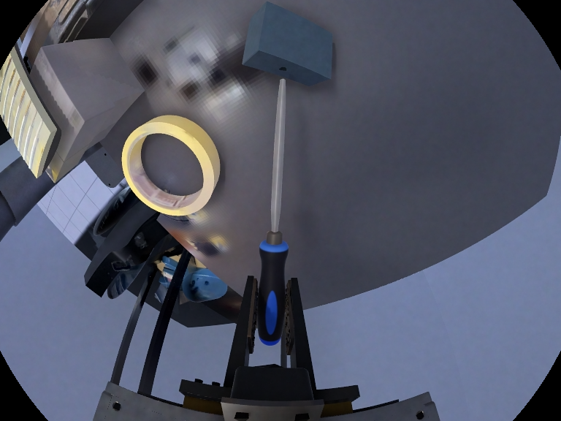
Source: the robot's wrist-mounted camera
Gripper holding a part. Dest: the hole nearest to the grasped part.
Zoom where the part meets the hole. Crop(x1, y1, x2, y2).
crop(260, 40, 360, 140)
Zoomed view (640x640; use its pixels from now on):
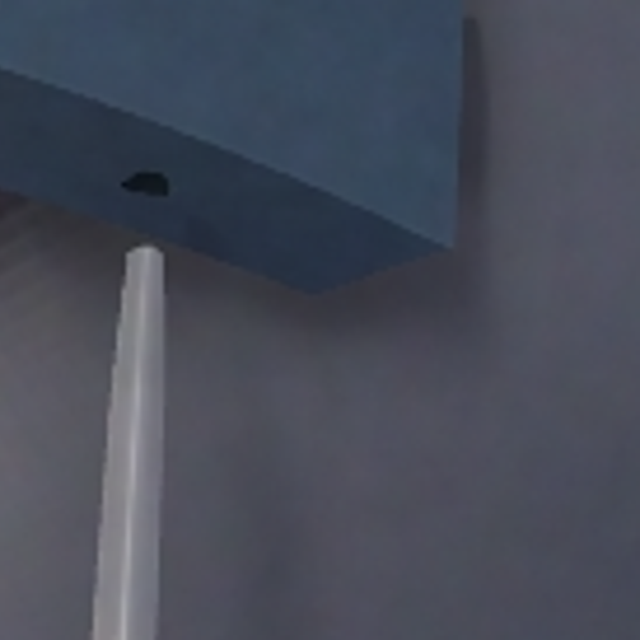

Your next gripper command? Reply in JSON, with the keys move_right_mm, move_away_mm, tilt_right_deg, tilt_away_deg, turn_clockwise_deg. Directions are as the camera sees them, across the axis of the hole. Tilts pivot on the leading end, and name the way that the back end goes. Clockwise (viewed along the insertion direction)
{"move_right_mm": 0.0, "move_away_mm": 2.0, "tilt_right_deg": -2, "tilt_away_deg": 0, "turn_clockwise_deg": 0}
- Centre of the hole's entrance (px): [152, 185]
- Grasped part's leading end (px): [144, 252]
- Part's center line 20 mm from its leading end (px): [133, 445]
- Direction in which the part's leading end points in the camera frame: [0.05, -0.98, -0.19]
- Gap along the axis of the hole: 8.6 mm
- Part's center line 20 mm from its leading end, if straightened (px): [124, 444]
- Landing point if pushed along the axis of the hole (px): [152, 176]
